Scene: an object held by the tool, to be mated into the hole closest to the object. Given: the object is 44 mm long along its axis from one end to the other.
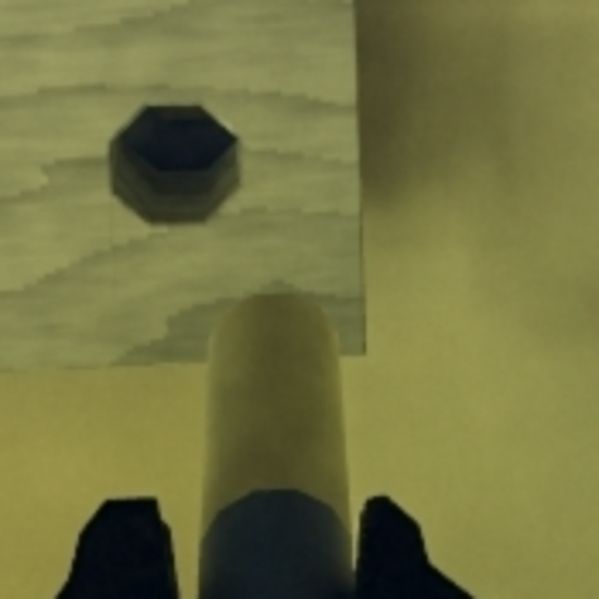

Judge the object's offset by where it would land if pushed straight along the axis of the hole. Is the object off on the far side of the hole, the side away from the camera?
No
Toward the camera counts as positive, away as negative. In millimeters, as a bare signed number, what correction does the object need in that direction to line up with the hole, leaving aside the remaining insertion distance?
-3
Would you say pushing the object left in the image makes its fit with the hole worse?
No
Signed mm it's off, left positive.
-8 mm
